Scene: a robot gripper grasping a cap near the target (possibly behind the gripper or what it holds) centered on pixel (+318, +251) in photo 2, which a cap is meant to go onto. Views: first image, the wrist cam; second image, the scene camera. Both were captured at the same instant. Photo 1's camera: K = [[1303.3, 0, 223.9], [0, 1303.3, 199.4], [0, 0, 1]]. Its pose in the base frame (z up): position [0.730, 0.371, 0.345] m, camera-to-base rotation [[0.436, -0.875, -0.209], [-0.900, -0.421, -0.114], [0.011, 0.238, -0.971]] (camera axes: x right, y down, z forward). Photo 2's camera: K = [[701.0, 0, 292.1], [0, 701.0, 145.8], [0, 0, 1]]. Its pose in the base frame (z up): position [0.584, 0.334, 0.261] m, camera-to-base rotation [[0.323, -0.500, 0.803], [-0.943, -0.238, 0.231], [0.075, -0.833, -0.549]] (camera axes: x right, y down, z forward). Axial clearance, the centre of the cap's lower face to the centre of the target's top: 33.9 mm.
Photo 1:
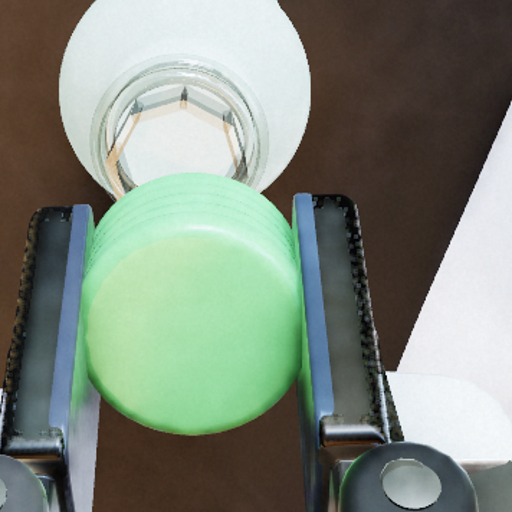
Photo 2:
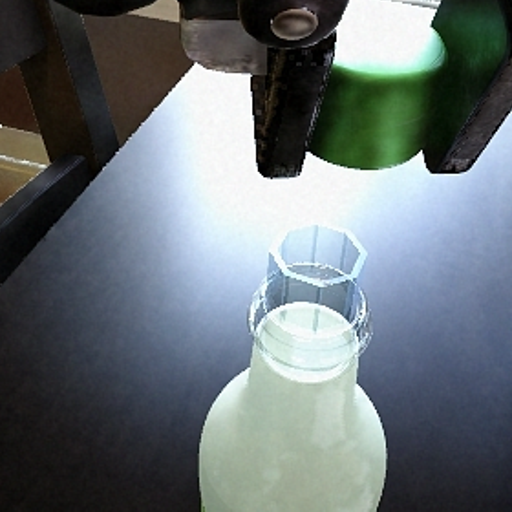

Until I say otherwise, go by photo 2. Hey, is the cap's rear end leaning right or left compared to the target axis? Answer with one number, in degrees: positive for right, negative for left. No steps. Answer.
1.4
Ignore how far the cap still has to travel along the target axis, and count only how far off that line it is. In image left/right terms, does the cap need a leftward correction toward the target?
Yes
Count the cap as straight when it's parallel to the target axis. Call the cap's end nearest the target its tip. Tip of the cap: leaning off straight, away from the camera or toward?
Away
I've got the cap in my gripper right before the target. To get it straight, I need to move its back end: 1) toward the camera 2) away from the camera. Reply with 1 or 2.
2
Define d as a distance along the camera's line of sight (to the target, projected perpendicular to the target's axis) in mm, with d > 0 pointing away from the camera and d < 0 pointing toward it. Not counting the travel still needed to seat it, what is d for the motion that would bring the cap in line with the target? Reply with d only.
3.8
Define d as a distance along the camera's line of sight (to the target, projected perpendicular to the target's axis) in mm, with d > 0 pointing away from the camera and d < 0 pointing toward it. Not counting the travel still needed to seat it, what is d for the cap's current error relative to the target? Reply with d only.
-3.8
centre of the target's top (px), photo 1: (176, 171)
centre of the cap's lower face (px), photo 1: (193, 271)
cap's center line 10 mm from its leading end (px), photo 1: (192, 305)
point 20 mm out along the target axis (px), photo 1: (172, 205)
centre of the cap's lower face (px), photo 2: (356, 125)
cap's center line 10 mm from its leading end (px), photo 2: (365, 77)
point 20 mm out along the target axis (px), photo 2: (328, 173)
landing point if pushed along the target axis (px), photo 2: (335, 266)
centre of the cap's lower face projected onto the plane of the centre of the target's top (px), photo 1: (196, 202)
